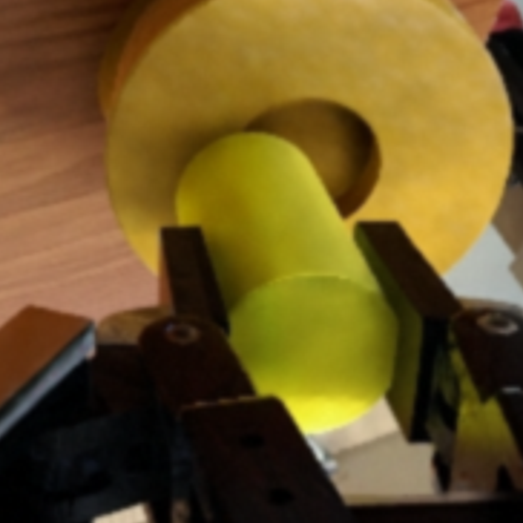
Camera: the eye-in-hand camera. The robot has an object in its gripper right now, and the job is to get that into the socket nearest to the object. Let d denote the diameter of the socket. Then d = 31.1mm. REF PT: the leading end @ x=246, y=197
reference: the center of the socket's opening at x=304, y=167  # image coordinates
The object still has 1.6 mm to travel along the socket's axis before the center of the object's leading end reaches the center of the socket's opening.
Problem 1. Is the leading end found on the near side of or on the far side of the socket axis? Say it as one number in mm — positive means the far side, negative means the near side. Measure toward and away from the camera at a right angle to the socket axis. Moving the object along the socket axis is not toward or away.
4.0

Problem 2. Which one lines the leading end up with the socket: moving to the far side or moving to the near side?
near side

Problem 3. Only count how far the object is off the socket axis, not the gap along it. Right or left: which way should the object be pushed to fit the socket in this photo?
It should be pushed to the right.

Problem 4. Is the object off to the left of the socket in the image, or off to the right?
It's off to the left.

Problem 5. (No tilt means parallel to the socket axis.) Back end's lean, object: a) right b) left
a

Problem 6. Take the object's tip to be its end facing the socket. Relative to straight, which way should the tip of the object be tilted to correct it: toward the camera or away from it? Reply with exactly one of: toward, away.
toward

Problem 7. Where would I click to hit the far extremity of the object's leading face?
x=258, y=258

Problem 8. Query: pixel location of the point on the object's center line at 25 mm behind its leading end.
x=266, y=254

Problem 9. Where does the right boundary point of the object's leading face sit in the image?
x=317, y=182

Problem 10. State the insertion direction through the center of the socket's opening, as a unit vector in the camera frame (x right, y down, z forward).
[0.07, -0.49, 0.87]

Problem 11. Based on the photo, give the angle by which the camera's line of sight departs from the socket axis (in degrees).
28

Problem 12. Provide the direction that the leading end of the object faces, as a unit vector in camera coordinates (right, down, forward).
[-0.02, -0.43, 0.90]

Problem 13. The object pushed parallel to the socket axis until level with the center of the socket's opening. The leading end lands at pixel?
x=246, y=194

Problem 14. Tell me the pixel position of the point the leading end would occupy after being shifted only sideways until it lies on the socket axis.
x=305, y=171

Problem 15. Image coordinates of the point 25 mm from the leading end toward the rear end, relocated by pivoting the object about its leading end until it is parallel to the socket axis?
x=254, y=262
